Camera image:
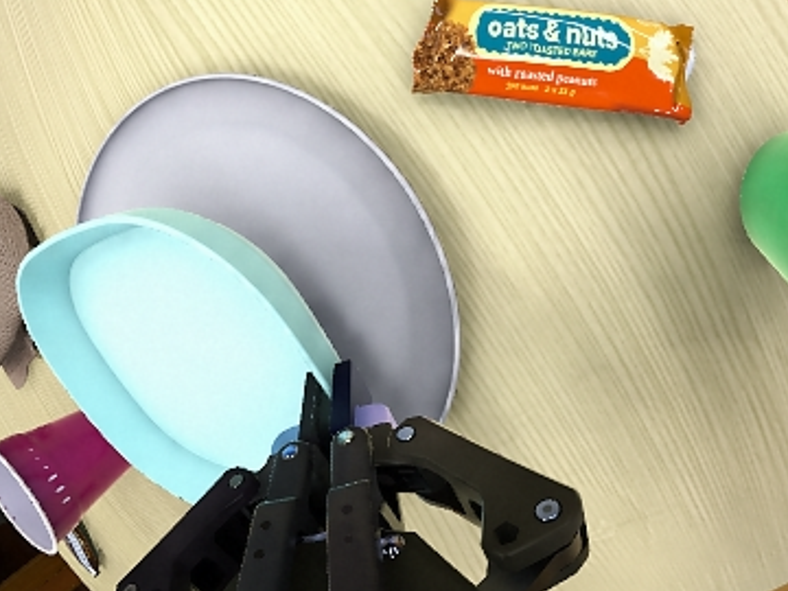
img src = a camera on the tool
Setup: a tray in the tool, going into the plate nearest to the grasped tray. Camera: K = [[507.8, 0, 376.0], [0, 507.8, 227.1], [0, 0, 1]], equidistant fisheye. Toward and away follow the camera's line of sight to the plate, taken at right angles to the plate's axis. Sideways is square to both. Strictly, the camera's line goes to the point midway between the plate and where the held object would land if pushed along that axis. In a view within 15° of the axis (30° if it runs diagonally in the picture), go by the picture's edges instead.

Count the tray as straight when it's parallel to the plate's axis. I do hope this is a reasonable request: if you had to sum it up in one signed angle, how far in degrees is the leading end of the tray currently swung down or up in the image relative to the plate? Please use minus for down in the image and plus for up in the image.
+14°
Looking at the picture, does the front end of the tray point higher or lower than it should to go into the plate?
higher
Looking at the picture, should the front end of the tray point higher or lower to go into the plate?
lower
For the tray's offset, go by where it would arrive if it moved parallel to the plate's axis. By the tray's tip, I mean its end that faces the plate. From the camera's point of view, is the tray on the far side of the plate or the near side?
The near side
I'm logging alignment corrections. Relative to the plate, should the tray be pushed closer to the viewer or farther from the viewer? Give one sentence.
It should be pushed farther from the viewer.
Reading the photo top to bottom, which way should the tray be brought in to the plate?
Toward the top
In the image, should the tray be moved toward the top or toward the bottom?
Top
